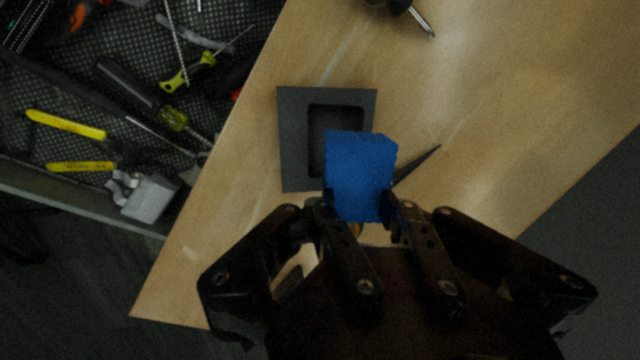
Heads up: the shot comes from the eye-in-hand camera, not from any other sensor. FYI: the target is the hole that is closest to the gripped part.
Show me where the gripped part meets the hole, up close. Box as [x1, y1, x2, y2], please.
[280, 70, 440, 230]
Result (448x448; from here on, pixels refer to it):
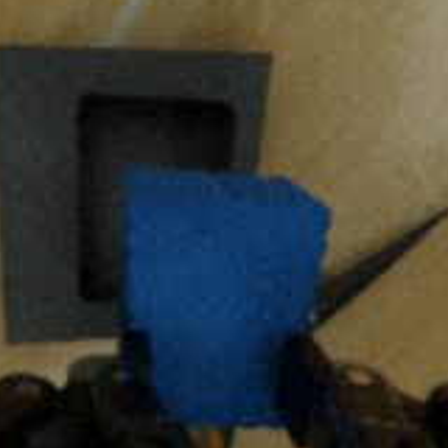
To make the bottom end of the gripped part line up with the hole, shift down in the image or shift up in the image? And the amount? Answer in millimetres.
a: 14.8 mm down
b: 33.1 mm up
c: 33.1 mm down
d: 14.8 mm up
d
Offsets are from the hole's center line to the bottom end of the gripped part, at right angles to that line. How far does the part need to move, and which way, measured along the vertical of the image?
14.8 mm toward the top
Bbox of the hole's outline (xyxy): [77, 93, 238, 303]
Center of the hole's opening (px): x=153, y=204
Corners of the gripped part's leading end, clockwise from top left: x=123, y=166, x=295, y=170, x=263, y=373, x=116, y=370
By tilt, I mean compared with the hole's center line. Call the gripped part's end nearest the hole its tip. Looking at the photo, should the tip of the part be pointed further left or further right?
It should be pointed further left.
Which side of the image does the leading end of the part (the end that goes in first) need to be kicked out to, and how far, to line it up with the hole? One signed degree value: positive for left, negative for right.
10°
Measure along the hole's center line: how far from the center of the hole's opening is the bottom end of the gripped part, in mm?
Unclear at this size: about 17 to 36 mm. A closer look would help.
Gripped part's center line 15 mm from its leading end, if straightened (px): x=217, y=297
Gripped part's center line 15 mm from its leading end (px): x=207, y=298
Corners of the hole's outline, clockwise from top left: x=77, y=93, x=238, y=96, x=217, y=296, x=77, y=303
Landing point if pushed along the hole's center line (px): x=171, y=247
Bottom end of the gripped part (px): x=199, y=277
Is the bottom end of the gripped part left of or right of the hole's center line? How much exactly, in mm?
Right, 6.5 mm
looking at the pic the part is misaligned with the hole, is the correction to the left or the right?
to the left
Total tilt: 10°
